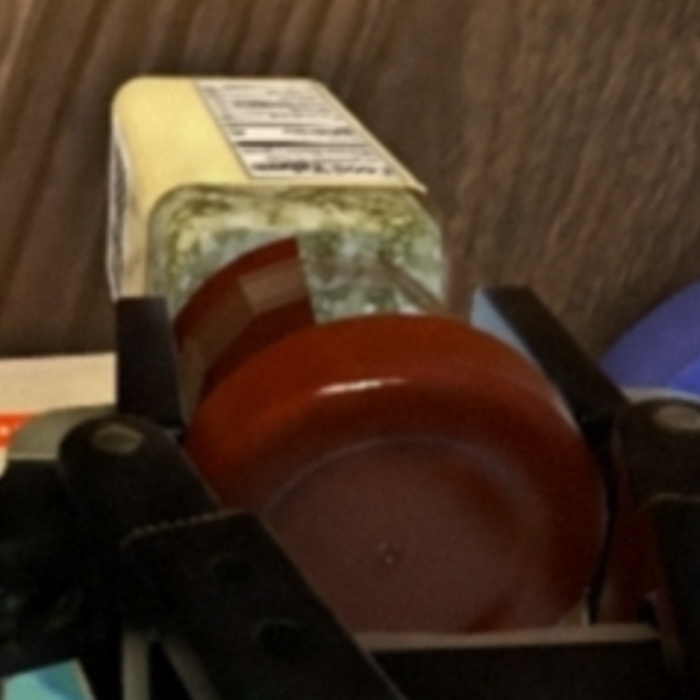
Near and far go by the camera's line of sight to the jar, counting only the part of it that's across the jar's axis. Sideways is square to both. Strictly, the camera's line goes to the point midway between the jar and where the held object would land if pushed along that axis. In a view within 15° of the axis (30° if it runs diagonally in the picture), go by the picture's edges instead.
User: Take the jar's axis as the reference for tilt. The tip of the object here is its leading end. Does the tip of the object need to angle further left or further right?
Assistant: Further left

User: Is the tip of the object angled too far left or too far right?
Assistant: Too far right

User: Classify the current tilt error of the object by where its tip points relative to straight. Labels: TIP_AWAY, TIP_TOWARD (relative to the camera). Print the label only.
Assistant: TIP_TOWARD

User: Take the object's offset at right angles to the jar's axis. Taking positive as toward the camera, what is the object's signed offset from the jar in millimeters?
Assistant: +2.1 mm

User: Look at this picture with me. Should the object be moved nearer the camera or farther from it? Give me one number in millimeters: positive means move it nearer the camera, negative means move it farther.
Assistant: -2.1 mm

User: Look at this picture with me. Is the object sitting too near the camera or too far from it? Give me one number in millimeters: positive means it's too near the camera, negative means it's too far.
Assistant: +2.1 mm
